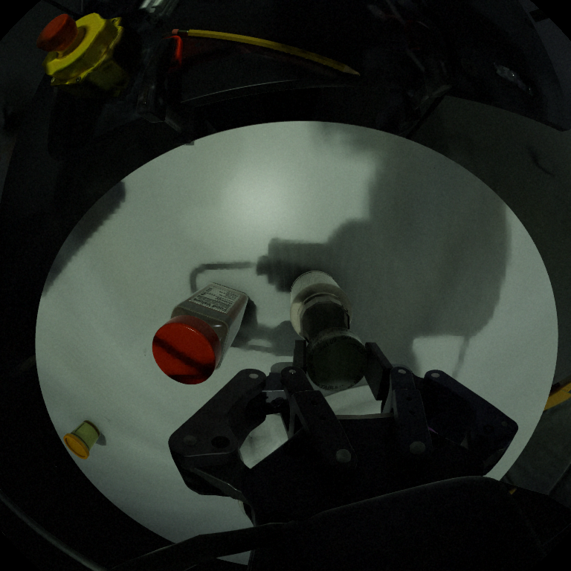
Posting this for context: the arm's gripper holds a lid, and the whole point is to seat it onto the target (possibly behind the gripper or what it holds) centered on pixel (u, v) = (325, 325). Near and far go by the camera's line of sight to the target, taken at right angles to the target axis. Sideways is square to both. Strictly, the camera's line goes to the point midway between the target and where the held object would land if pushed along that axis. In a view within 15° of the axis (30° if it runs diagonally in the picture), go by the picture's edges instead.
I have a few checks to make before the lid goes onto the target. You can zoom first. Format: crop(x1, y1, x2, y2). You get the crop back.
crop(250, 290, 390, 430)
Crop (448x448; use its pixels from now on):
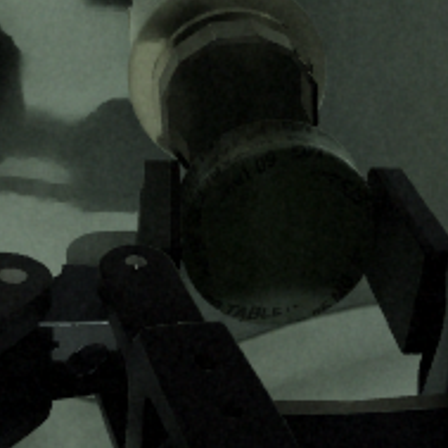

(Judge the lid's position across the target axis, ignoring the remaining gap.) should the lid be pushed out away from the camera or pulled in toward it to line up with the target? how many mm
pulled in toward the camera, 19.8 mm
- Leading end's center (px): (270, 209)
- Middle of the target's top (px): (240, 113)
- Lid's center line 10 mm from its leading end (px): (278, 230)
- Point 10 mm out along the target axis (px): (247, 131)
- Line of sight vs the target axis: 22°
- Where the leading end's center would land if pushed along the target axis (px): (265, 194)
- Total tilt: 4°
